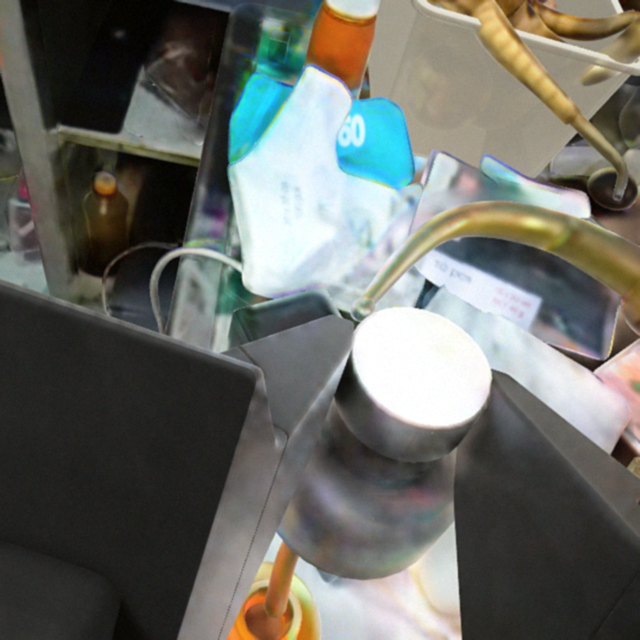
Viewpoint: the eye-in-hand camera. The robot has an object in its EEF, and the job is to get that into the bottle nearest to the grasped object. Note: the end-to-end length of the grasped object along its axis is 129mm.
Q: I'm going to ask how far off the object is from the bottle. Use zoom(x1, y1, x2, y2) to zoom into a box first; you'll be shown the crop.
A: zoom(240, 540, 340, 640)
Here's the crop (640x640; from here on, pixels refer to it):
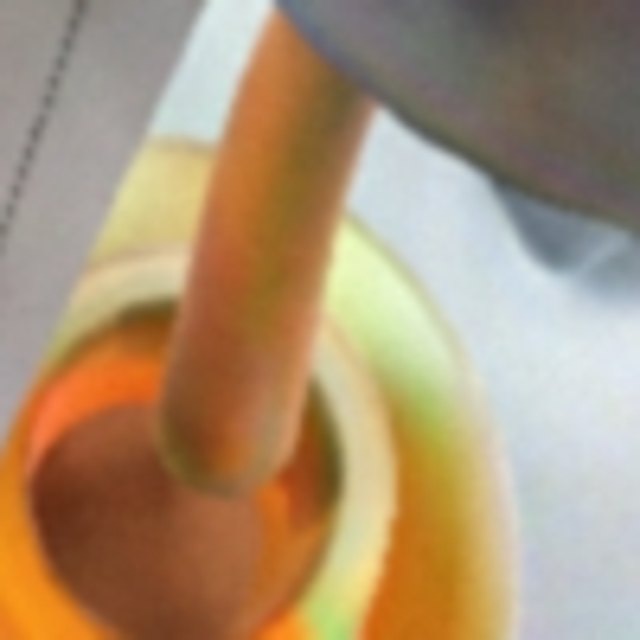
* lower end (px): (221, 426)
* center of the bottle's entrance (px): (183, 472)
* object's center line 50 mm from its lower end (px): (435, 40)
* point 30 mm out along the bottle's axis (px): (288, 324)
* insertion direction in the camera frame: [-0.21, 0.57, 0.79]
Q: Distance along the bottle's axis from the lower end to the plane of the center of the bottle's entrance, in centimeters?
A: Hard to tell from nearly end-on: roughly 0.00 to 1.70 cm. A side view would settle it.
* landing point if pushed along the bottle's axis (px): (220, 427)
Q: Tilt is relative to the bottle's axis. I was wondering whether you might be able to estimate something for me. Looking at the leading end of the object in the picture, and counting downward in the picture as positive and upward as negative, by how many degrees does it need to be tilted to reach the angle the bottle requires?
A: -4.4°
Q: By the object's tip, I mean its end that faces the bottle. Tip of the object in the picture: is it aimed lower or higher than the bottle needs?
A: lower
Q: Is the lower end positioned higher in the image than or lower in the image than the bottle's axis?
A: higher
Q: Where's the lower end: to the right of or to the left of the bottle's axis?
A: right
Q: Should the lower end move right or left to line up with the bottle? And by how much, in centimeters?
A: left, 0.17 cm
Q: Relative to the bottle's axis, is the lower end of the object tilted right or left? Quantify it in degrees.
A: left, 0.5°
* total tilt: 4.5°
